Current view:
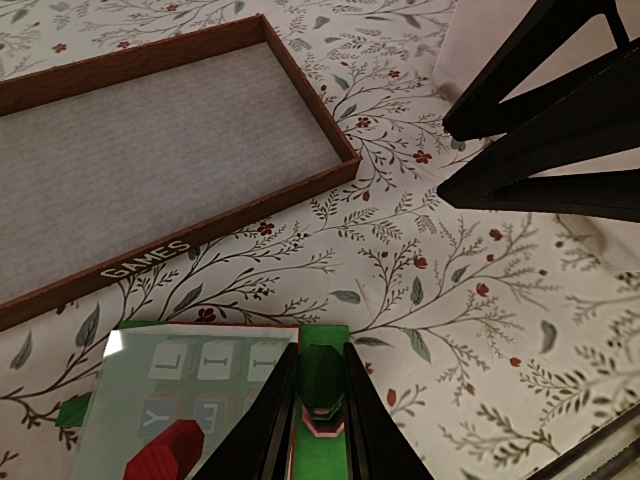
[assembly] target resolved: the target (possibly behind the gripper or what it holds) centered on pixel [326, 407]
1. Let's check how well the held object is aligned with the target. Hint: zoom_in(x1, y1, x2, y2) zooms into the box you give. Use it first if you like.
zoom_in(240, 260, 460, 480)
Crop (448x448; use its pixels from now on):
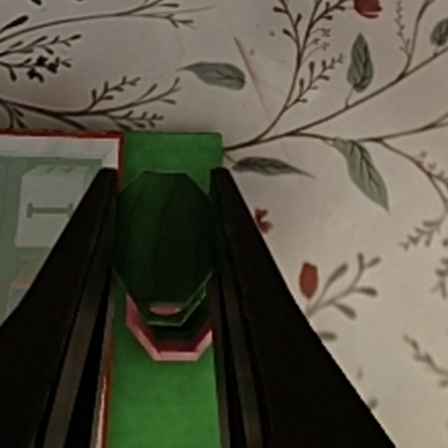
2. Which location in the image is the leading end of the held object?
(166, 277)
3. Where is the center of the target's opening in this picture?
(175, 300)
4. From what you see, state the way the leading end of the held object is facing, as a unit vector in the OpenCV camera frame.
[0.02, 0.69, 0.73]
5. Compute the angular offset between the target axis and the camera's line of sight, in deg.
21
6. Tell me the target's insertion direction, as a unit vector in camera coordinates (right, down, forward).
[-0.03, 0.31, 0.95]
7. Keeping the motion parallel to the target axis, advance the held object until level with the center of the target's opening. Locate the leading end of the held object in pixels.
(164, 260)
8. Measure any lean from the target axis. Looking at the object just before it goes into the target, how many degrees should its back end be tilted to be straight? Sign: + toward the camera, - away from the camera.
-25°
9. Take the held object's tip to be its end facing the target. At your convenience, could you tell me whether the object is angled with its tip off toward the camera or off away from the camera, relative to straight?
Away
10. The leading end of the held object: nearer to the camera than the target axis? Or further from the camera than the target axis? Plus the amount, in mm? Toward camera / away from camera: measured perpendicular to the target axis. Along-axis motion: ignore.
11.4 mm nearer
